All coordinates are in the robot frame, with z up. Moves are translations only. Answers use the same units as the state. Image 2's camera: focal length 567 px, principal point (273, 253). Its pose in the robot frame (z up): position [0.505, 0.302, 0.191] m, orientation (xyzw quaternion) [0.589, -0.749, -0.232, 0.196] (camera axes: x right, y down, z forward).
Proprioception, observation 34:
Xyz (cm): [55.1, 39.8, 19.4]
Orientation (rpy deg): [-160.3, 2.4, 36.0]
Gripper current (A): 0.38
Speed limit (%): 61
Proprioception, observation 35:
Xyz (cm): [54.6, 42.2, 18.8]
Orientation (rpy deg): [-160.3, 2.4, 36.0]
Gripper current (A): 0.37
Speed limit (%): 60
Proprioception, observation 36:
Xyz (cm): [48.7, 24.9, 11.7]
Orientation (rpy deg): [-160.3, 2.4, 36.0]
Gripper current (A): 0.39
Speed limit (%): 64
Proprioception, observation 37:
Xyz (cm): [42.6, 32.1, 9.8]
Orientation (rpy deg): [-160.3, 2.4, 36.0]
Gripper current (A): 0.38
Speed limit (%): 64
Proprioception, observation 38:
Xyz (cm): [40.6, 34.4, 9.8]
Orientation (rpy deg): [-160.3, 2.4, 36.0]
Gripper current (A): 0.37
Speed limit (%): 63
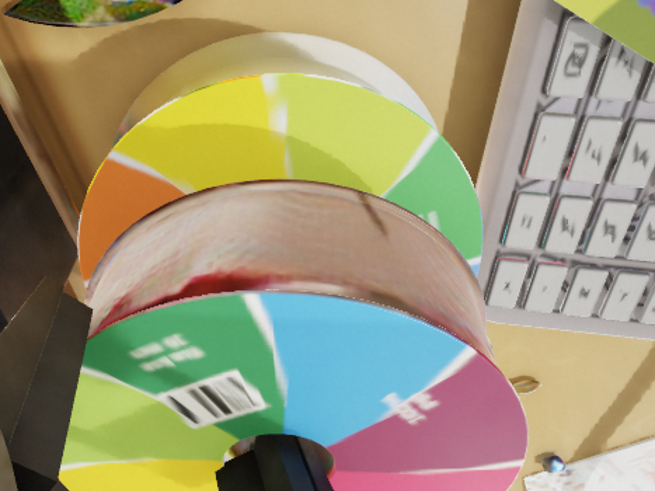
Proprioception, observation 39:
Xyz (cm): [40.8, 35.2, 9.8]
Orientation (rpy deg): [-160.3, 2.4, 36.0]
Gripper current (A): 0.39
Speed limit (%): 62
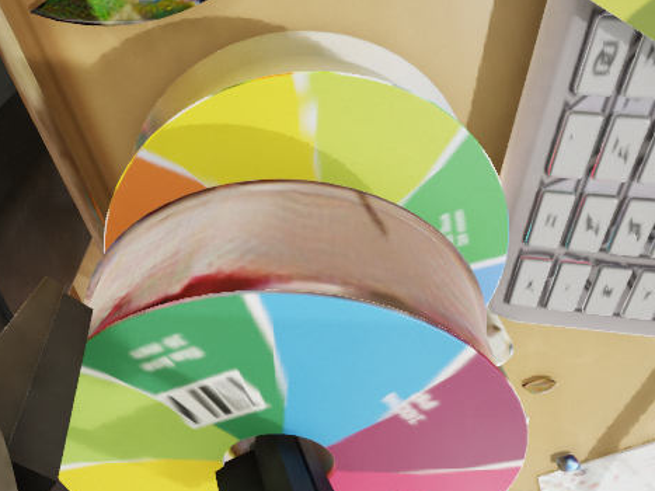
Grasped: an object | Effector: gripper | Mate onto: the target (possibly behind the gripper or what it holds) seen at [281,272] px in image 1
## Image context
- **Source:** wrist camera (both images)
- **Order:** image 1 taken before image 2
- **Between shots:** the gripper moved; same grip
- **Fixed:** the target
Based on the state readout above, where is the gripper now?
[40.8, 35.2, 9.8]

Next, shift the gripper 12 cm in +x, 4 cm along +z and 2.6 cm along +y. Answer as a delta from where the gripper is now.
[12.0, 2.6, 4.0]
